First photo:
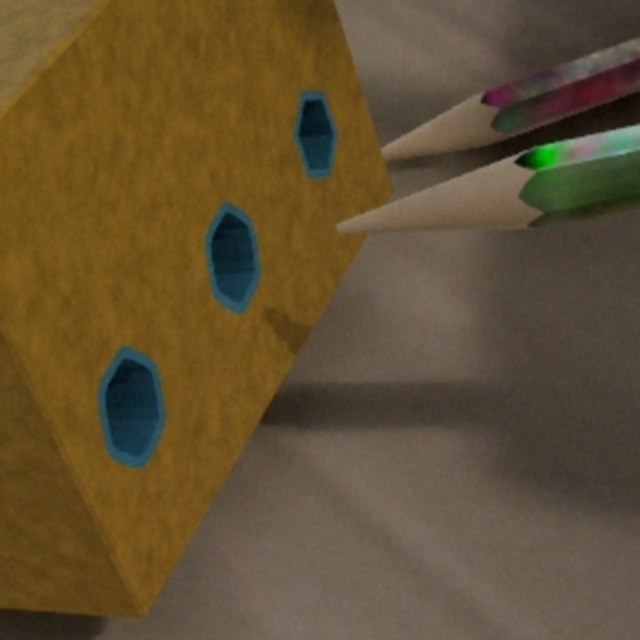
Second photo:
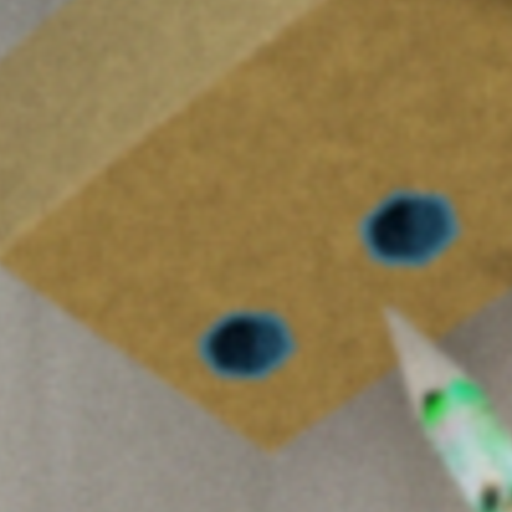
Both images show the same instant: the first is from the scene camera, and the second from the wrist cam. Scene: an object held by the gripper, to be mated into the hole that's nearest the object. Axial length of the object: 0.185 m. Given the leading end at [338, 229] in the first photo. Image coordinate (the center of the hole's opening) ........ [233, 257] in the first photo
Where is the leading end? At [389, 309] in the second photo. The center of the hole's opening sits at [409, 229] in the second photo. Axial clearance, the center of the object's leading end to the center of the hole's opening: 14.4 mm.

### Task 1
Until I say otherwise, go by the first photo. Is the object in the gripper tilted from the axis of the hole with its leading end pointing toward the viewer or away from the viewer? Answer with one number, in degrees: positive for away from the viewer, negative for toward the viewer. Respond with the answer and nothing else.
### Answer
-11.2
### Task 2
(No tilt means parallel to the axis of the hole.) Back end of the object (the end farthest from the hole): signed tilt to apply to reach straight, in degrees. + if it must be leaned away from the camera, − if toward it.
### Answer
-11.2°
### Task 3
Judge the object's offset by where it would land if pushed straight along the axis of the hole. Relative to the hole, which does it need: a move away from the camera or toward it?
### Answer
away
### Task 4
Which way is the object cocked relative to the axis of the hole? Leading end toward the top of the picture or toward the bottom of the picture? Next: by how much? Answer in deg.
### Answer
Down, 6.9°
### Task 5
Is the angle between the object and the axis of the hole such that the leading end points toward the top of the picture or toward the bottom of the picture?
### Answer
Down
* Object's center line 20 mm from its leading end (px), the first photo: [544, 186]
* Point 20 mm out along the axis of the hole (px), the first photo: [410, 245]
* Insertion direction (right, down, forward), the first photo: [-0.83, 0.01, 0.56]
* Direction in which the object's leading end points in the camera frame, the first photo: [-0.91, 0.16, 0.39]
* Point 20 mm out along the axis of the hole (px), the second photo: [441, 350]
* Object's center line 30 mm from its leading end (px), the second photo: [494, 478]
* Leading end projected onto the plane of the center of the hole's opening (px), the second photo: [369, 223]
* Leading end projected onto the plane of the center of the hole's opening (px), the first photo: [210, 239]
